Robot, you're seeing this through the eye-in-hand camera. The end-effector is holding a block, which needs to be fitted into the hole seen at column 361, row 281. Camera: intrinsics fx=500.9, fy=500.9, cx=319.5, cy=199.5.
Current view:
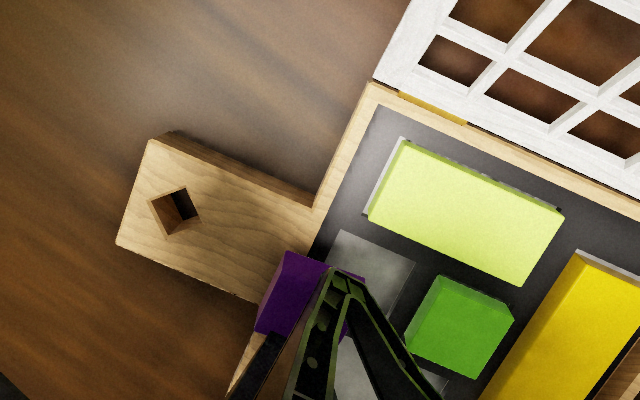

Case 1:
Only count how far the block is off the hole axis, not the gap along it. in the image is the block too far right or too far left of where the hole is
too far left

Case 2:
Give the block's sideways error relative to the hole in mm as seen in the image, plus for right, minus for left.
-16.7 mm

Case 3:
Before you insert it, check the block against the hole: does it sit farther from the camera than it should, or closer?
Closer

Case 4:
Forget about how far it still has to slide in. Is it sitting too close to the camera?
Yes

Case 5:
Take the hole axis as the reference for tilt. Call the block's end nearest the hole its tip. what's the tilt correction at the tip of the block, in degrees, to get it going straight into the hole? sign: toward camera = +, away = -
-14°
